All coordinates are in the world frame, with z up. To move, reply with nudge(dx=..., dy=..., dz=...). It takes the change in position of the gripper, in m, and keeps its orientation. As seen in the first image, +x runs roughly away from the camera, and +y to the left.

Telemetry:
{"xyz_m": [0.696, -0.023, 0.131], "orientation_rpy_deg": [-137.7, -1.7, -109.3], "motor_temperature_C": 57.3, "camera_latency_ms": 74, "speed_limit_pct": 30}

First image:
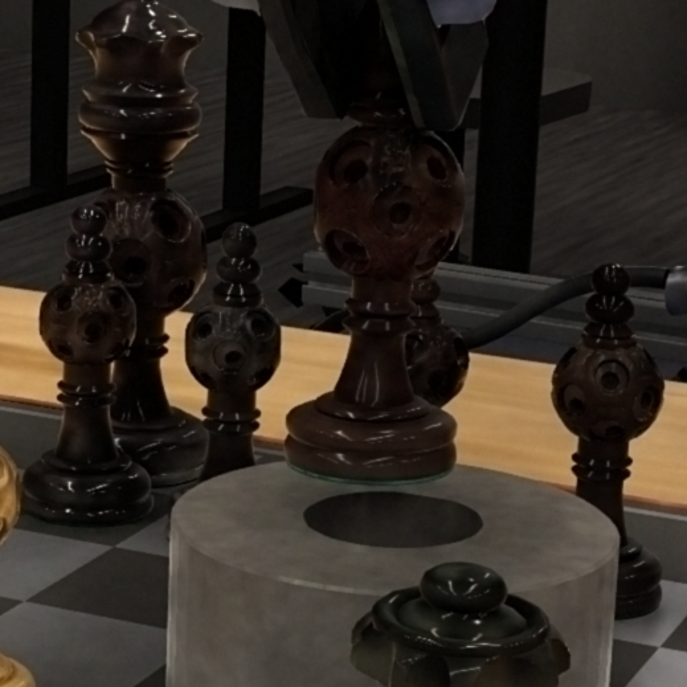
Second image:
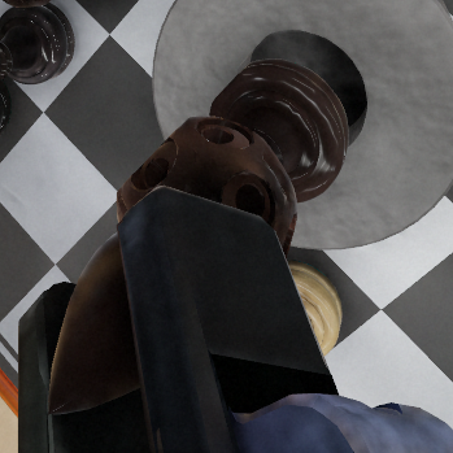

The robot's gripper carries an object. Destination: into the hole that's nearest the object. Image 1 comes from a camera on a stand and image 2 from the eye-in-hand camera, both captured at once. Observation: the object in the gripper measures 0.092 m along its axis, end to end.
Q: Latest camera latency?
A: 74 ms
